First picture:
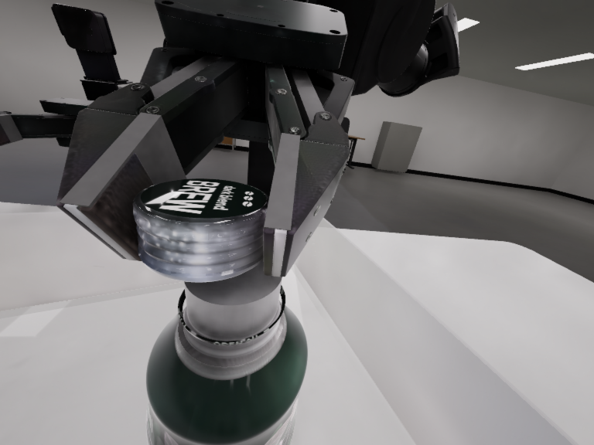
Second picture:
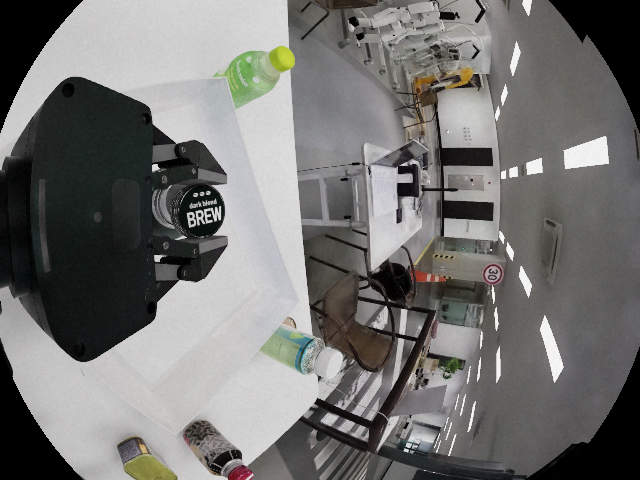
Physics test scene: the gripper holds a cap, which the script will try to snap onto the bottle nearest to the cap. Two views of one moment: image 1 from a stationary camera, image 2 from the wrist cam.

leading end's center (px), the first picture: (211, 246)
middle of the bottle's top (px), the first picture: (236, 268)
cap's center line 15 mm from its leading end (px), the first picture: (210, 203)
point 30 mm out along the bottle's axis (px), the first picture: (238, 188)
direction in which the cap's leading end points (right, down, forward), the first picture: [-0.14, 0.90, 0.42]
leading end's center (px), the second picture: (193, 211)
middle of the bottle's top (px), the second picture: (185, 201)
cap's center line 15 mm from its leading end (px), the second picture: (201, 210)
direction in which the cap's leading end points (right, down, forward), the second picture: [-0.81, -0.08, 0.58]
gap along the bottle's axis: 9.7 mm
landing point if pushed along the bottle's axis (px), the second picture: (188, 211)
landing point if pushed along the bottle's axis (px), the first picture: (211, 269)
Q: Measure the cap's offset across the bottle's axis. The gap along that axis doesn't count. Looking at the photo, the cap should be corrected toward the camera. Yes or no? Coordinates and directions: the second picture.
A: Yes
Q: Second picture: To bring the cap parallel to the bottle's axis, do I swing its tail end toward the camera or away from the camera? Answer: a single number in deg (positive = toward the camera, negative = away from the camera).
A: -1
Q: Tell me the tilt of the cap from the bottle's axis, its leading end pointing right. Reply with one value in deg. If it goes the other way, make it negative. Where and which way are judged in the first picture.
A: 0
